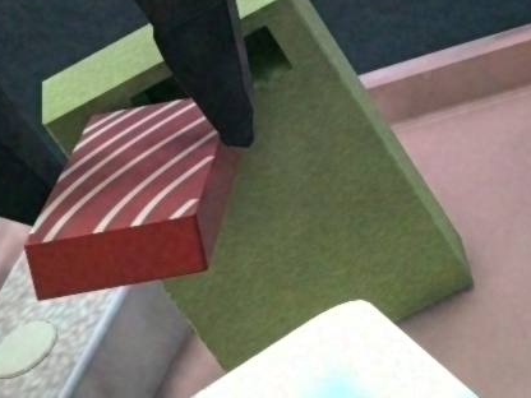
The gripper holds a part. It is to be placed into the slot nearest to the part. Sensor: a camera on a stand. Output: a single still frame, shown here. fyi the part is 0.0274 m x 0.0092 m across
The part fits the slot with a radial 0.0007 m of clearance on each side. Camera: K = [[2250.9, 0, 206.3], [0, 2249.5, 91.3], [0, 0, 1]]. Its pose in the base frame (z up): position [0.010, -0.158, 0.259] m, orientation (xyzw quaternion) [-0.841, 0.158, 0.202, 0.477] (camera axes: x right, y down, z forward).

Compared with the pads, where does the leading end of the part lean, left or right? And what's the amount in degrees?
0°
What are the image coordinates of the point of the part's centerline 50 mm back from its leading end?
(133, 211)
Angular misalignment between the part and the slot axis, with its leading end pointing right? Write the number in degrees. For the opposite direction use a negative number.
8
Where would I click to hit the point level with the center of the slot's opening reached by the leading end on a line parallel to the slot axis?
(168, 116)
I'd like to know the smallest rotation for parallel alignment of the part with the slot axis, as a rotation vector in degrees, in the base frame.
[17, 0, 1]
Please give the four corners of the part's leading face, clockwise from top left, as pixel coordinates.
(91, 115), (236, 88), (247, 136), (102, 162)
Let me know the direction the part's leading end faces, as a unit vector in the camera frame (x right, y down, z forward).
[0.10, -0.26, 0.96]
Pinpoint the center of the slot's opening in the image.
(211, 83)
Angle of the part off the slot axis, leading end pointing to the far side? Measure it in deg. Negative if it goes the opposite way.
16
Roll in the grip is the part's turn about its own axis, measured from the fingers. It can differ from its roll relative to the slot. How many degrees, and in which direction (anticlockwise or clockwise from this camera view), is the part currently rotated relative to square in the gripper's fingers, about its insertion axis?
18°, clockwise
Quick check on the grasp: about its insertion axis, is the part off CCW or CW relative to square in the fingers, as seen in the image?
CW
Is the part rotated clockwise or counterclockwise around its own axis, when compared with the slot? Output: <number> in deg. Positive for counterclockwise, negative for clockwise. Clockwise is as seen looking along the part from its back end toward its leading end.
-17
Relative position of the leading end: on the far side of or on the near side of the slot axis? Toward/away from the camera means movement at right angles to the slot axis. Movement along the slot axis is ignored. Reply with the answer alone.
Far side
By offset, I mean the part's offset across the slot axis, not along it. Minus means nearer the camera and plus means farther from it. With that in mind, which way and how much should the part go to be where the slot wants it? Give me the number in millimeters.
-6.0 mm
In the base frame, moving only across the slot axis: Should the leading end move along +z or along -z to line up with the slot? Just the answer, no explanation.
+z
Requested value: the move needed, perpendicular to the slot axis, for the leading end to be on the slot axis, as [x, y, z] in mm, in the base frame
[10.2, -0.1, 2.0]
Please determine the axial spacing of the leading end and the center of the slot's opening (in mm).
3.3 mm
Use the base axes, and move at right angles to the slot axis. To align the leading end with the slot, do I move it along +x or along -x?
+x
